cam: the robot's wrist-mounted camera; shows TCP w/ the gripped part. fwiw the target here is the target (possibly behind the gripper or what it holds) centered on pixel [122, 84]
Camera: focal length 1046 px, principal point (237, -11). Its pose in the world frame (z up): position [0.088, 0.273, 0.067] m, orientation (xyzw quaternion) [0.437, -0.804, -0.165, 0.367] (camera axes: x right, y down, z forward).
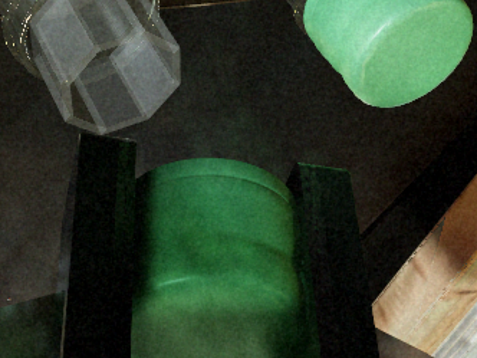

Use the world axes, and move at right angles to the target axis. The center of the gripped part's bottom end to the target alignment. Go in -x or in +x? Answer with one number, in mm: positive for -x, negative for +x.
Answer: -3.4

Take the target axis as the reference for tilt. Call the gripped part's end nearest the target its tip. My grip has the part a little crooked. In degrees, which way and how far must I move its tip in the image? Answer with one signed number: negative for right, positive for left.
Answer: 23°

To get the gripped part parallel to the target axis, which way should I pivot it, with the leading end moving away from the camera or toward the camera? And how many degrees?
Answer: 8° toward

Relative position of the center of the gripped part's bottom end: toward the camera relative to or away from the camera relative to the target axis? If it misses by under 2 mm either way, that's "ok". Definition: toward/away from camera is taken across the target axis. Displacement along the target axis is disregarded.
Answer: Away

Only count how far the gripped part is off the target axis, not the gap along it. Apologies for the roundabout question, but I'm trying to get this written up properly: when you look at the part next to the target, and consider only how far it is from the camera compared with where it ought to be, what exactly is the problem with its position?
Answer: It's too far from the camera

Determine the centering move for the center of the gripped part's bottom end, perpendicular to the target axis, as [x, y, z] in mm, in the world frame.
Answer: [3.4, 0.5, 0.0]

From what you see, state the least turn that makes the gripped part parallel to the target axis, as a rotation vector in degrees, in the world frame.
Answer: [22, -10, 0]

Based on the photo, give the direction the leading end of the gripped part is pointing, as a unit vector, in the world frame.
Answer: [-0.17, -0.38, -0.91]
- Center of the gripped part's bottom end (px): (206, 216)
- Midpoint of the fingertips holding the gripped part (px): (201, 192)
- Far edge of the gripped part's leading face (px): (230, 268)
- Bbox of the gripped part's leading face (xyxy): [114, 156, 297, 270]
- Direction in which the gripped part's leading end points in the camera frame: [-0.04, -0.65, 0.76]
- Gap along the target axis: 25.7 mm
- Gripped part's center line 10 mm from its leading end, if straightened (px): (238, 272)
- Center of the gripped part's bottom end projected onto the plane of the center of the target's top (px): (135, 94)
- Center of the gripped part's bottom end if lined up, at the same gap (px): (193, 208)
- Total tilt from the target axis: 24°
